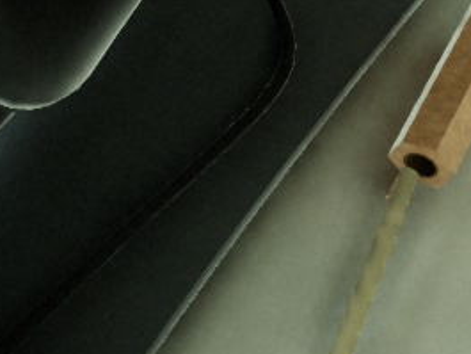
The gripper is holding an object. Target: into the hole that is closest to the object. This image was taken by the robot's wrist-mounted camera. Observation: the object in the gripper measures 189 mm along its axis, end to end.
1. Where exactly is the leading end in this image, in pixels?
(409, 172)
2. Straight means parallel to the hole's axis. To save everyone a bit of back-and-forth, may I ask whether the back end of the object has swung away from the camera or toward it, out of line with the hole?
Away
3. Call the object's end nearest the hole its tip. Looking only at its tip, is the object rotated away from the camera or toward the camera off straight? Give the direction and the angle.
Toward the camera, 5°
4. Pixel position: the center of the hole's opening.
(420, 165)
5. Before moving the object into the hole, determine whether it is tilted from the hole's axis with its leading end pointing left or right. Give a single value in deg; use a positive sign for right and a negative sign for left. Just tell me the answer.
-5
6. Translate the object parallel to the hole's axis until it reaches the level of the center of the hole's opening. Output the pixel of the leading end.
(414, 164)
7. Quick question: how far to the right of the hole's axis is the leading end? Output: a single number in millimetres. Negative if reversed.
-1.5
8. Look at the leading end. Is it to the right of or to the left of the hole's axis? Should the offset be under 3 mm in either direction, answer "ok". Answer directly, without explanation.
ok
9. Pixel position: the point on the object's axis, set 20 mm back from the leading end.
(383, 243)
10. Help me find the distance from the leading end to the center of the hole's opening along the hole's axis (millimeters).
2.7
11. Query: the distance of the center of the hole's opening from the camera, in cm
20.5 cm
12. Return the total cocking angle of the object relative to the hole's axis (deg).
7
